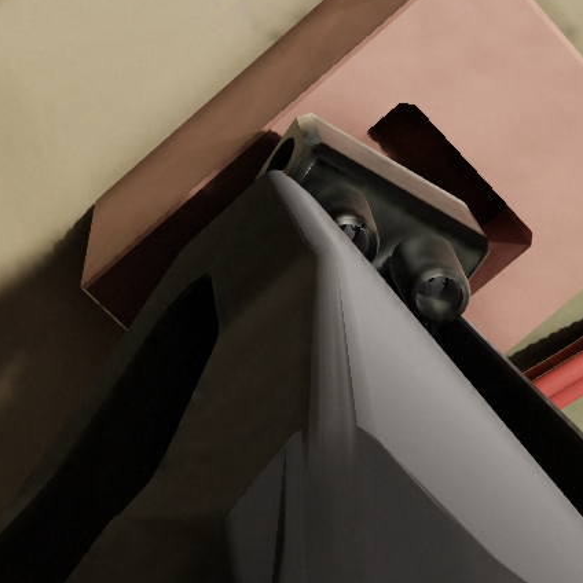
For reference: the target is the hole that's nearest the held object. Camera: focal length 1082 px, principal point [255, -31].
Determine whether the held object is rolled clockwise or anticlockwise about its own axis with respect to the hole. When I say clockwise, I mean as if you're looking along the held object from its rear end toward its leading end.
anticlockwise
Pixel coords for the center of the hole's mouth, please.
[360, 266]
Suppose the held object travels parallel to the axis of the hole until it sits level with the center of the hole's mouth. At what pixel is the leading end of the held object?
[296, 245]
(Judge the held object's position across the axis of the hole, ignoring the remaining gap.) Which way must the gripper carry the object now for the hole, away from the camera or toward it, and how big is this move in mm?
Away from the camera, 4.6 mm.
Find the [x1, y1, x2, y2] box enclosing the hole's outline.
[178, 96, 539, 425]
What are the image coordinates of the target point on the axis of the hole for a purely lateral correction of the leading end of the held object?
[371, 298]
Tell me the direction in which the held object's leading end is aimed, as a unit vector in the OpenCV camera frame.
[-0.08, -0.22, 0.97]
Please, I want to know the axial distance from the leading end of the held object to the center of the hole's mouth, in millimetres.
6.9
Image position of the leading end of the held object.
[303, 276]
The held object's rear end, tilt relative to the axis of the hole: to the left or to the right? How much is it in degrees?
0.8 deg right
